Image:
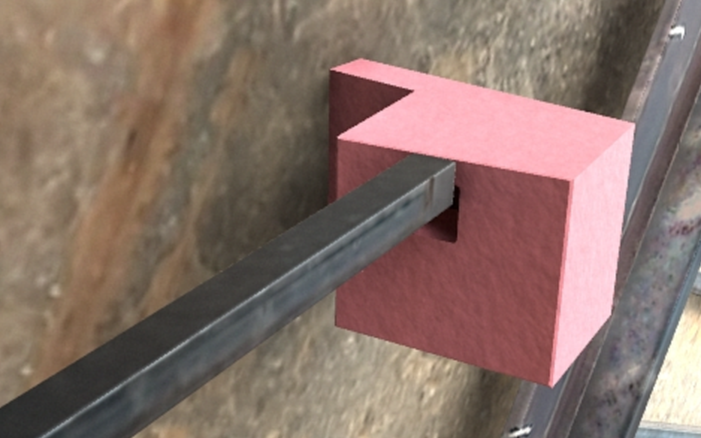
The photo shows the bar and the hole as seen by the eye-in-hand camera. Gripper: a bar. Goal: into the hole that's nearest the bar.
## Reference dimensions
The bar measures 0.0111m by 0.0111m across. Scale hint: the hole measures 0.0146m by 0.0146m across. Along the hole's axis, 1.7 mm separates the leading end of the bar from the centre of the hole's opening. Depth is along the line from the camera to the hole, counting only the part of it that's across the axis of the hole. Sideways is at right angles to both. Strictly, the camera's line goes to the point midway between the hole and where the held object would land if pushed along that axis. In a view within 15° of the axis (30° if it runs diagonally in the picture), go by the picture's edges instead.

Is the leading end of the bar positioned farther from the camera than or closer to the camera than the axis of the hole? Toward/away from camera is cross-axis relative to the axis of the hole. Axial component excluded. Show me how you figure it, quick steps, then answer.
Leading end at (433, 178), hole at (429, 209)
Gap along the axis ≈ 1.7 mm
Pushed straight in, it lands at (436, 176)
Its miss has a component of 25.6 px closer to the camera
Scale that way ≈ 3.69 px/mm
Offset = 25.6 / 3.69 = 6.9 mm
Answer: Closer

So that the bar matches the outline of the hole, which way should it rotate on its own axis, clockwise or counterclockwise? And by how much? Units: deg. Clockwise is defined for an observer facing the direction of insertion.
Counterclockwise, 1°

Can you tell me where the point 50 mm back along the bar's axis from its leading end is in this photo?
(322, 252)

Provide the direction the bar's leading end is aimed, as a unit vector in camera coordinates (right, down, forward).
[0.59, -0.35, 0.72]
